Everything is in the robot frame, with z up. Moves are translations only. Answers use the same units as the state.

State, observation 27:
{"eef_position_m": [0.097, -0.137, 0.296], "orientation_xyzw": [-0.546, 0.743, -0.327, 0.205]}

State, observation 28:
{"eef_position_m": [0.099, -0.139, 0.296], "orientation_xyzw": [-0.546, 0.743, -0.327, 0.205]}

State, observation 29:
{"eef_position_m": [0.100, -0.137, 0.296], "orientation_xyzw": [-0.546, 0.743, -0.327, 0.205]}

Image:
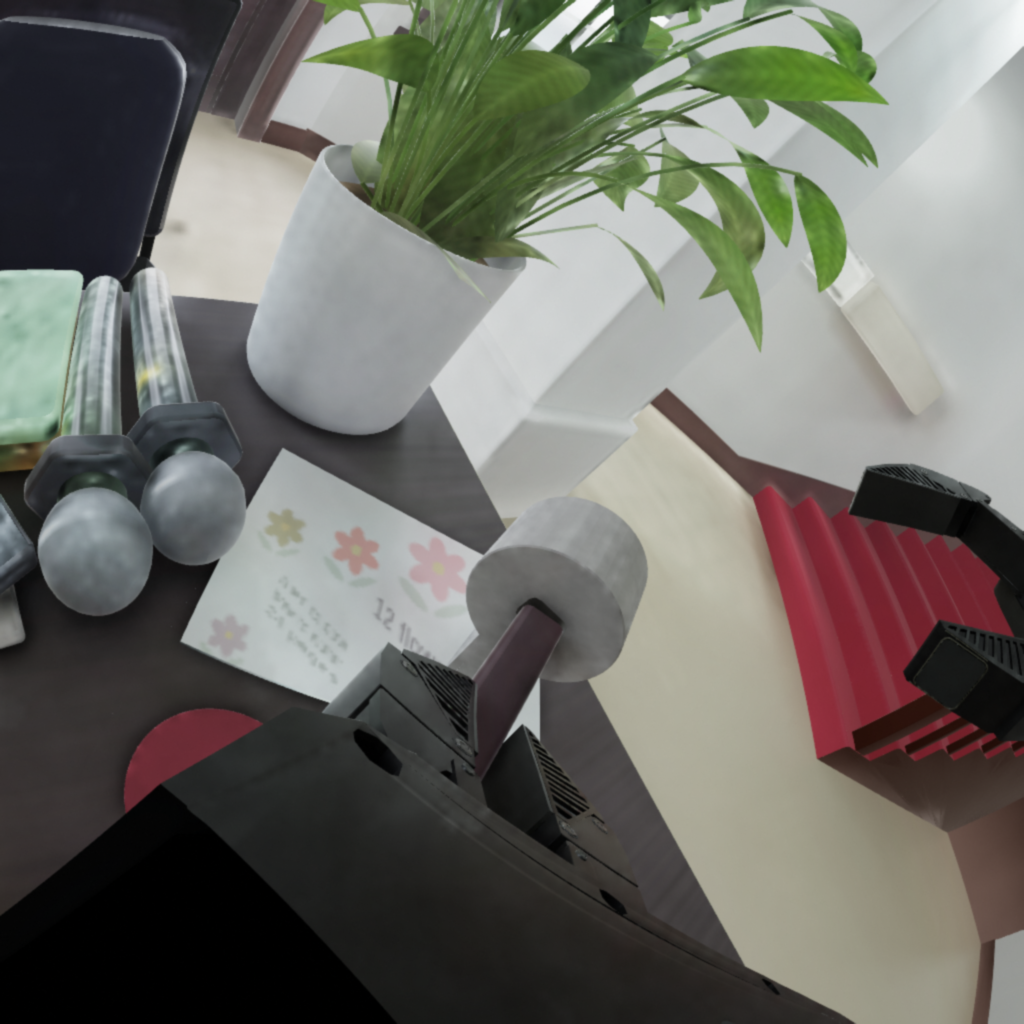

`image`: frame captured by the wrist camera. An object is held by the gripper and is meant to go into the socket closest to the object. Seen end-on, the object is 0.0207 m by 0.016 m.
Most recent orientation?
[-0.546, 0.743, -0.327, 0.205]

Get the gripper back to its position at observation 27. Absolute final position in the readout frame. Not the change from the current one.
[0.097, -0.137, 0.296]
